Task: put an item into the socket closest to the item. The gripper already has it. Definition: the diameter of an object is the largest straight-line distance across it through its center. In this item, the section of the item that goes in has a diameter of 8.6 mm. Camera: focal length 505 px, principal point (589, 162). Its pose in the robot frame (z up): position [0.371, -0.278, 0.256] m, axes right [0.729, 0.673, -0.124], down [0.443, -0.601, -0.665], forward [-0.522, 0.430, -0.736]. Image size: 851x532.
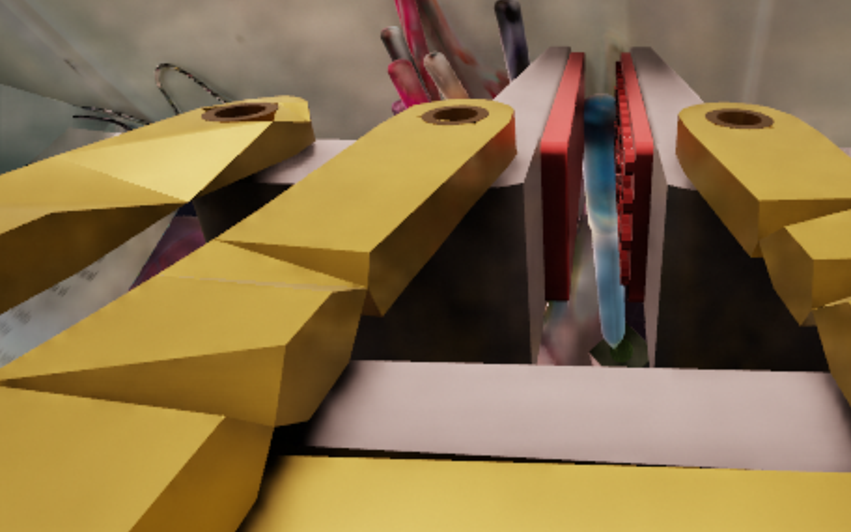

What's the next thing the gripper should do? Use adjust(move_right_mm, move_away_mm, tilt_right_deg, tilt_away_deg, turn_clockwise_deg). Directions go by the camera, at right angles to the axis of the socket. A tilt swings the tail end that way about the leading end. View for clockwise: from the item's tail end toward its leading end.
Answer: adjust(2.6, -0.1, -4, 1, 0)

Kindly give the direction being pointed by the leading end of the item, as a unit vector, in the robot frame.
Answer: [-0.05, -0.04, -1.00]

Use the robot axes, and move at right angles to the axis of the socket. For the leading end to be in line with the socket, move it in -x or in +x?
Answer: +x

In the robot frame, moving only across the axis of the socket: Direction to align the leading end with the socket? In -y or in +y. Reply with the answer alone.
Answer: +y

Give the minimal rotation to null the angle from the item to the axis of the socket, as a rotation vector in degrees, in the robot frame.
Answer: [2, -3, 0]

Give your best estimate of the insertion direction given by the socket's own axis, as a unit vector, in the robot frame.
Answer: [0.00, 0.00, -1.00]
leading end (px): (614, 346)
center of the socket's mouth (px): (621, 350)
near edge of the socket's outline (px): (623, 362)
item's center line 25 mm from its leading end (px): (612, 319)
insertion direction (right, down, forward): [0.12, 0.67, 0.74]
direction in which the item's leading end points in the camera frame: [0.06, 0.66, 0.75]
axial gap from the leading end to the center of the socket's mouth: 5.1 mm
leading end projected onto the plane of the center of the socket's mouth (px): (615, 351)
